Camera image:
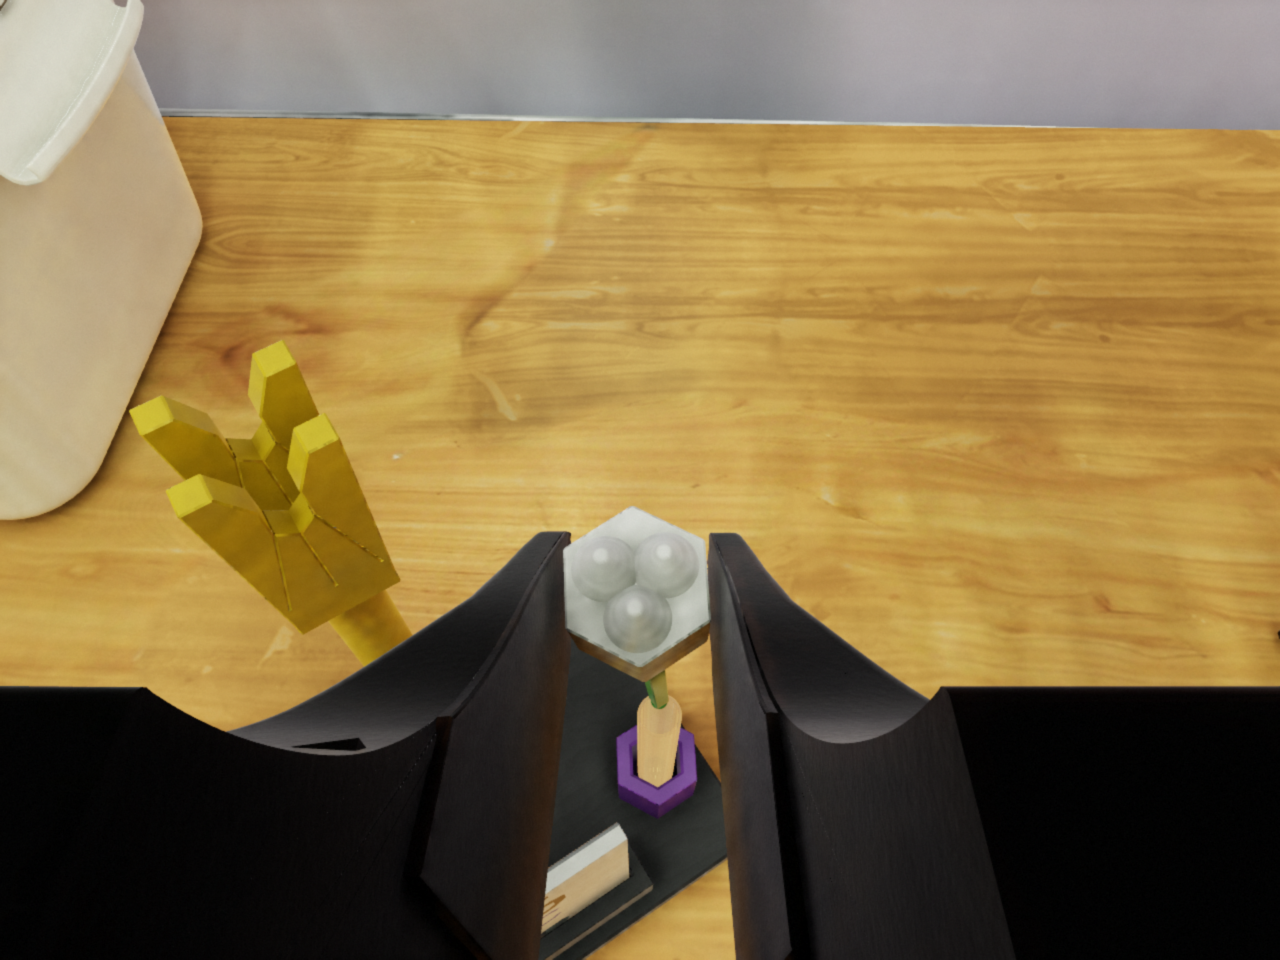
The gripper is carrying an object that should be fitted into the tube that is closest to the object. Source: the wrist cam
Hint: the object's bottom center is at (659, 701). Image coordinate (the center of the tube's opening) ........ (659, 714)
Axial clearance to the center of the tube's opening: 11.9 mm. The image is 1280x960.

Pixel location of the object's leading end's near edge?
(658, 709)
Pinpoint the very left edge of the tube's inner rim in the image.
(640, 713)
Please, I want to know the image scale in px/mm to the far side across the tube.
3.5
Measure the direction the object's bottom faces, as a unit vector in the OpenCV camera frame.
[0.04, 0.33, 0.94]
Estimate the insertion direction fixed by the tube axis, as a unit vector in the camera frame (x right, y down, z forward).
[0.00, 0.48, 0.87]
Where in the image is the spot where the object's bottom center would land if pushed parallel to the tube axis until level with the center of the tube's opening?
(658, 713)
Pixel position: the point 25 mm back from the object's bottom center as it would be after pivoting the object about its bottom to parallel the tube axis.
(661, 672)
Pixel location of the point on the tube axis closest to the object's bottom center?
(660, 702)
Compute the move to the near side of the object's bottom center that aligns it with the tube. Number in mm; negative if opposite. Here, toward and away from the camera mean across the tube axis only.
0.4
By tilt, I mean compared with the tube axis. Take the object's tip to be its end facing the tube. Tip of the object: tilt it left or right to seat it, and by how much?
Left by 2°
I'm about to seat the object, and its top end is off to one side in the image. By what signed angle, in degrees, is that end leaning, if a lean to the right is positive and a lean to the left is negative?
-2°
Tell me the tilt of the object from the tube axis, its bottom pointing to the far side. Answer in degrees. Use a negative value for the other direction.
10
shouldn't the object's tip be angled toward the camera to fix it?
yes
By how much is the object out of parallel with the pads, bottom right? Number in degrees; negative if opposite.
0
